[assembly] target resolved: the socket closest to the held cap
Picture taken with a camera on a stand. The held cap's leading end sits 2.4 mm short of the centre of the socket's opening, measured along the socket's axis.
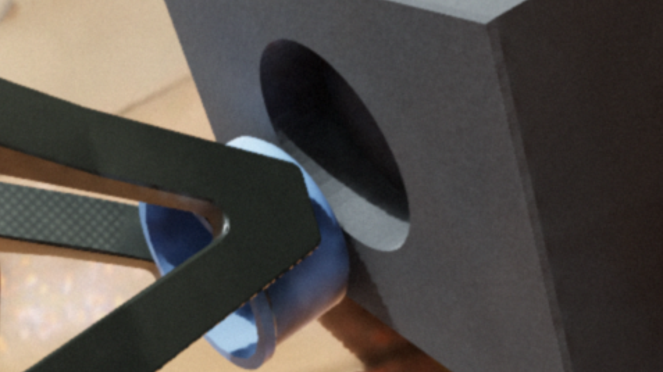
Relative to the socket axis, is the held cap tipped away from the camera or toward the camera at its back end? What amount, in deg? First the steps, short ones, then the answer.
If it were straight, the held cap would be seen about 71° from end-on
It's seen about 64° from end-on
Its back end leans 71 - 64 = 7° toward the camera, so its leading end points away from the camera
Answer: Toward, 7 degrees
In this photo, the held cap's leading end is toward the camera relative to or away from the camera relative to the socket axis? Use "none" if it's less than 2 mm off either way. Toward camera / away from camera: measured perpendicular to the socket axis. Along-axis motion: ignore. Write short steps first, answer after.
Leading end at (291, 216), socket at (328, 146)
Gap along the axis ≈ 2.4 mm
Pushed straight in, it lands at (302, 209)
Its miss has a component of 55.4 px away from the camera
Scale that way ≈ 2.28 px/mm
Offset = 55.4 / 2.28 = 24.3 mm
Answer: Away
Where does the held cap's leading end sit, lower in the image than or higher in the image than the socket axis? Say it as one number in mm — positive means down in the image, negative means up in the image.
6.4
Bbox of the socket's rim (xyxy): [259, 39, 409, 250]
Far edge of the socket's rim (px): (293, 169)
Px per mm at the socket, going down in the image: 6.8
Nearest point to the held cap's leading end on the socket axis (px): (316, 153)
